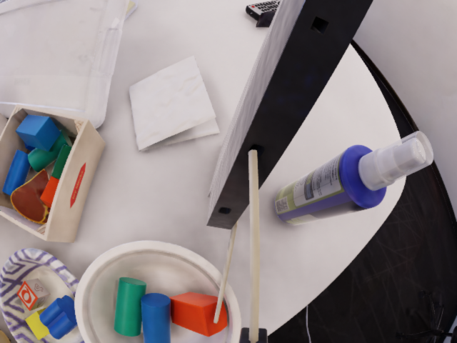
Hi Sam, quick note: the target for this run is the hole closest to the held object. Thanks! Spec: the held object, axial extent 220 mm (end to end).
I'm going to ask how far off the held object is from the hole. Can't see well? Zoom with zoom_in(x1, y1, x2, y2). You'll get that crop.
zoom_in(210, 110, 310, 210)
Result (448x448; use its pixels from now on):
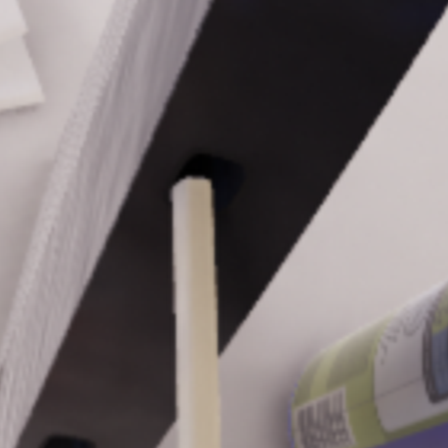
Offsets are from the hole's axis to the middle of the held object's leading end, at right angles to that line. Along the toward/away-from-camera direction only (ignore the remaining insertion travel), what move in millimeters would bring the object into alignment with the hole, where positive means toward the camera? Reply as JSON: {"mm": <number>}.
{"mm": -1.9}
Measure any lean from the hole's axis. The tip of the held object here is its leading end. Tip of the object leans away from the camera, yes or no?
No
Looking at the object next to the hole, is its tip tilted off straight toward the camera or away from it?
Its tip is tilted off toward the camera.
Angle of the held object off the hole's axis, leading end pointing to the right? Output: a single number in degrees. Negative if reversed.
-1
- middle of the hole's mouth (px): (208, 183)
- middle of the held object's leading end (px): (191, 183)
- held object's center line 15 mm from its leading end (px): (195, 308)
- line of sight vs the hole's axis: 46 degrees
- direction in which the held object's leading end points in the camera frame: [-0.01, -0.98, 0.18]
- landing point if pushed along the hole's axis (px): (191, 172)
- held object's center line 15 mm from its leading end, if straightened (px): (192, 282)
